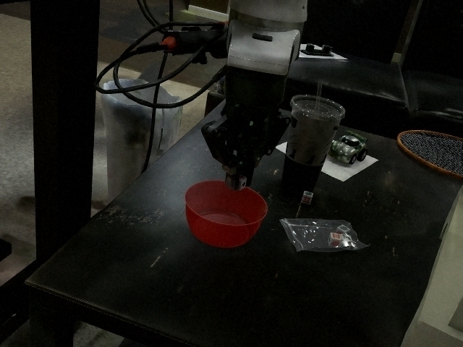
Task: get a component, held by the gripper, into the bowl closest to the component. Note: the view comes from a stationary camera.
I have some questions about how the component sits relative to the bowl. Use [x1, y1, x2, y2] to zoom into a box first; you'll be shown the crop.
[130, 157, 320, 347]
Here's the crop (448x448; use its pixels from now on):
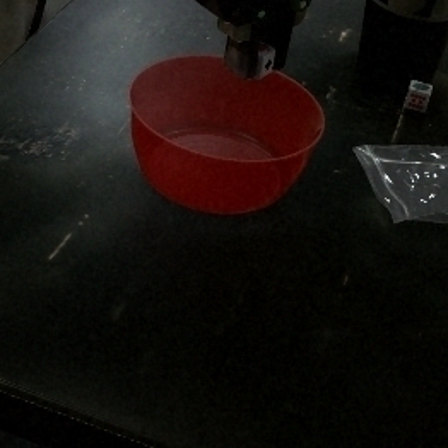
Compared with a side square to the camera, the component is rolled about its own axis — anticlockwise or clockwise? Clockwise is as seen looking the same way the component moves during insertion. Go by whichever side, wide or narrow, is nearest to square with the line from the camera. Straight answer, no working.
clockwise
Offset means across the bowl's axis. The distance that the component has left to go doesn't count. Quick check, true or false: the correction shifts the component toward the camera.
False
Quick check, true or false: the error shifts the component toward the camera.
True
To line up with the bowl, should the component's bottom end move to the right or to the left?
left
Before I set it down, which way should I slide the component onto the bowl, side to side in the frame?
Left
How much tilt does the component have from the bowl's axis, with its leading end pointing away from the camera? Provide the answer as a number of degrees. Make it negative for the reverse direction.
1
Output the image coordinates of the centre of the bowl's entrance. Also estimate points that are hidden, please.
[227, 103]
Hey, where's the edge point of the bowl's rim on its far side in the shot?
[237, 58]
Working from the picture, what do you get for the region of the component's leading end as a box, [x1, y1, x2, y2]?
[235, 60, 273, 81]
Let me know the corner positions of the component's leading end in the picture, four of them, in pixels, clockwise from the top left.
[235, 70], [249, 60], [273, 71], [259, 81]
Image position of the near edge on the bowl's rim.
[215, 156]
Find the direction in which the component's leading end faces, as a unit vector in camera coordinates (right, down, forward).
[-0.17, 0.87, 0.47]
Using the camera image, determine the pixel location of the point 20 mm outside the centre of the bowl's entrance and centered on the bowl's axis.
[232, 75]
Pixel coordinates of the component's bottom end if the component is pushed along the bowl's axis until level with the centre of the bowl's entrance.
[245, 114]
